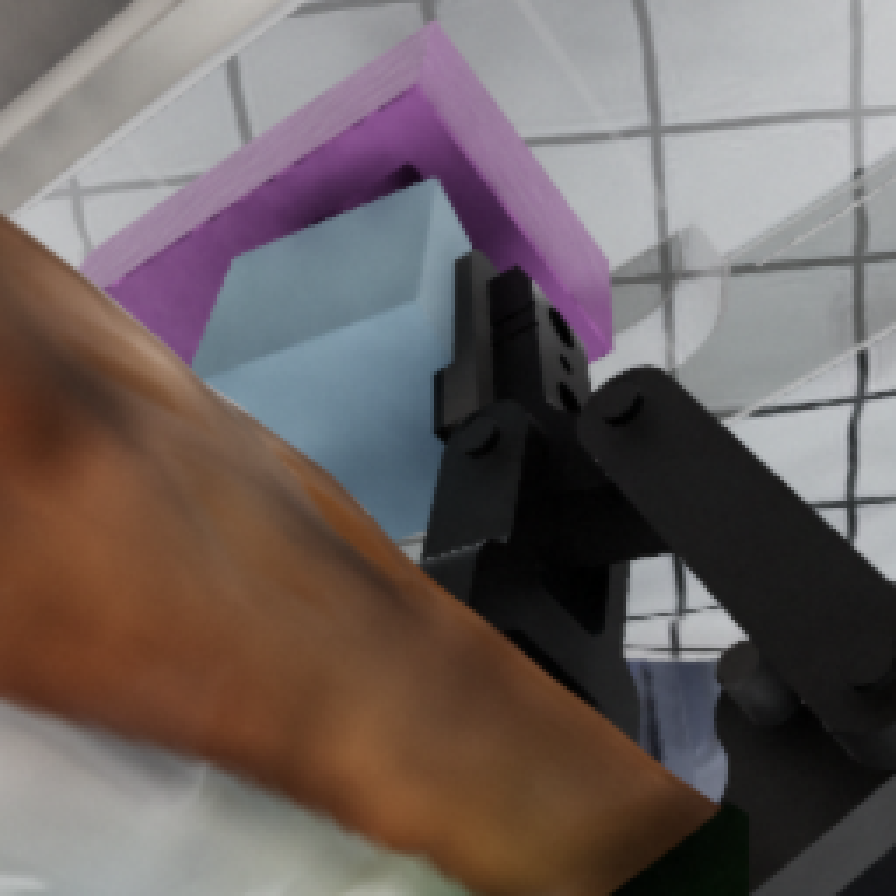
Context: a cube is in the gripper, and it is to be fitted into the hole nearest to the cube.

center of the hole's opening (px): (385, 304)
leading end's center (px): (383, 308)
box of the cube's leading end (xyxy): [232, 174, 531, 426]
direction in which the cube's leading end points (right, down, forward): [0.05, -0.50, 0.87]
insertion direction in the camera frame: [0.07, -0.47, 0.88]
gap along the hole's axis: 8.3 mm
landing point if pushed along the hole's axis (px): (389, 282)
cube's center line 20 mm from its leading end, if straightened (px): (366, 377)
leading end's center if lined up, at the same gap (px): (379, 330)

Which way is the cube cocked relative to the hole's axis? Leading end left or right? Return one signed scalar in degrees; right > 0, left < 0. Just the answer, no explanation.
-1.4

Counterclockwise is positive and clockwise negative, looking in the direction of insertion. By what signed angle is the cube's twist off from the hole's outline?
-10.1°

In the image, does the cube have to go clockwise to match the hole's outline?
No.

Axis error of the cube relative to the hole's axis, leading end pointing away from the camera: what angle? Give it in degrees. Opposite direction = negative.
-1.4

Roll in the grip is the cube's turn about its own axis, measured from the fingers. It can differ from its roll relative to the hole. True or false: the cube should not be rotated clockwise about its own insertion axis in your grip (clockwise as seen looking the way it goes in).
True

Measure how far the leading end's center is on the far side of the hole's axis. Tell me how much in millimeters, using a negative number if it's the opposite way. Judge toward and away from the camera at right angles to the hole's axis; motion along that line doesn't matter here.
-4.1

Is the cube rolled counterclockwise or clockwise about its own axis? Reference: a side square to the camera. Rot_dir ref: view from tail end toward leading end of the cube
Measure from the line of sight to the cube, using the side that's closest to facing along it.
counterclockwise
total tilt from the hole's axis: 2.0 degrees
